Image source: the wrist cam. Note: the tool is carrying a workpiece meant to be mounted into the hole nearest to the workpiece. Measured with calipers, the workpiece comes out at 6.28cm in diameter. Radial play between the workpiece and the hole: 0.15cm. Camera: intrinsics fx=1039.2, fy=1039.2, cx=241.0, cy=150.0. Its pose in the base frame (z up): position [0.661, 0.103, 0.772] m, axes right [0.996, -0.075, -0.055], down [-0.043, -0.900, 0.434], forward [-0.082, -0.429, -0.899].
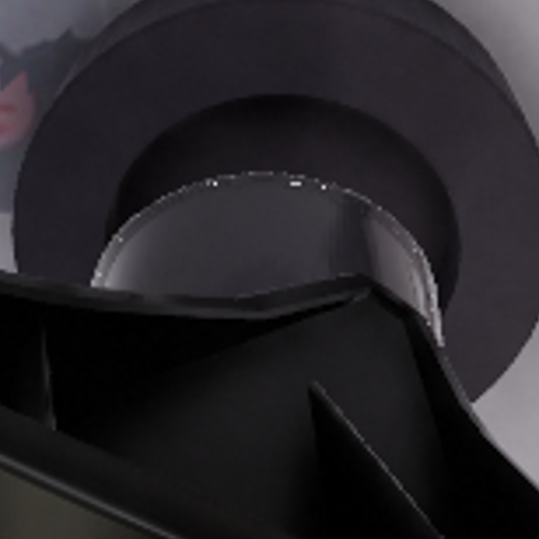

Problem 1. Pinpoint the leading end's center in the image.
[262, 313]

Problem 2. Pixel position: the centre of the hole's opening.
[280, 258]

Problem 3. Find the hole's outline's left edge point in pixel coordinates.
[104, 248]

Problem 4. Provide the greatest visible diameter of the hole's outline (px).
355

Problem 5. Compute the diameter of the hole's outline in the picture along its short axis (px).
303

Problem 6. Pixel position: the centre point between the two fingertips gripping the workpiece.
[213, 400]

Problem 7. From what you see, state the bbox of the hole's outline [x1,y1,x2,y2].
[104, 94, 460, 400]

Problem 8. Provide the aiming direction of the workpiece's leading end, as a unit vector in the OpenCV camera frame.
[0.02, -0.54, 0.84]

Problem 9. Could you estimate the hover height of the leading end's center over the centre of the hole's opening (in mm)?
7

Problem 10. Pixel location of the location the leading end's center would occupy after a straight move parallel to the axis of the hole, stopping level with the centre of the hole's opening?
[264, 291]

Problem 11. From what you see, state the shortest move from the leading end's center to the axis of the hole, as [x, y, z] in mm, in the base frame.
[3.6, 7.2, 0.0]

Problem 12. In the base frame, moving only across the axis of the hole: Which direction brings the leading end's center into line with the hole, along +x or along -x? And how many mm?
4 mm +x

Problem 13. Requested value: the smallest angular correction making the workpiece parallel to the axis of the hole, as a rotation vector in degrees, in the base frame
[-7, -2, 0]

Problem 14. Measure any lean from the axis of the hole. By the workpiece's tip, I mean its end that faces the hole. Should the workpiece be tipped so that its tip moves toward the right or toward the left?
Its tip should move toward the right.

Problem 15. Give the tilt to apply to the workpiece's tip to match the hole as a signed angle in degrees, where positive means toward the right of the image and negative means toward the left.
+2°

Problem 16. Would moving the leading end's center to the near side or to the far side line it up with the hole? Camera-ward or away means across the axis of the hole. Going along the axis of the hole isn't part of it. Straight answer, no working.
near side

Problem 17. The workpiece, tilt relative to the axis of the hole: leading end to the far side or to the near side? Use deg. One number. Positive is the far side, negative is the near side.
-7

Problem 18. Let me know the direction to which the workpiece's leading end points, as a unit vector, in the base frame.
[-0.03, 0.13, -0.99]

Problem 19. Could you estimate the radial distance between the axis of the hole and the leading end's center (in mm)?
8
